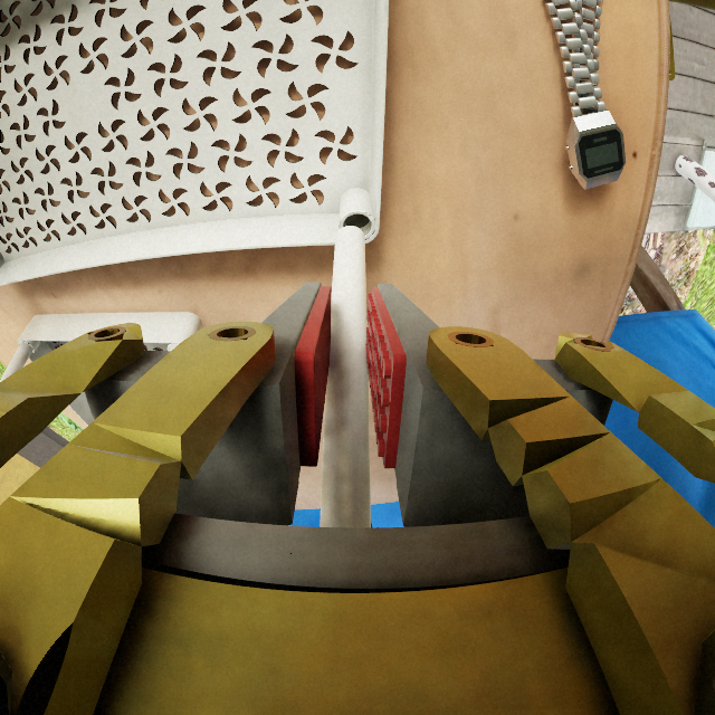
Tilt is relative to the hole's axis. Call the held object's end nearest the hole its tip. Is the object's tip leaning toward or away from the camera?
It's leaning toward the camera.
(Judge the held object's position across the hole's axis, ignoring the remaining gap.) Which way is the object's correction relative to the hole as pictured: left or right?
Right
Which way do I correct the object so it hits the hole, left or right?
right
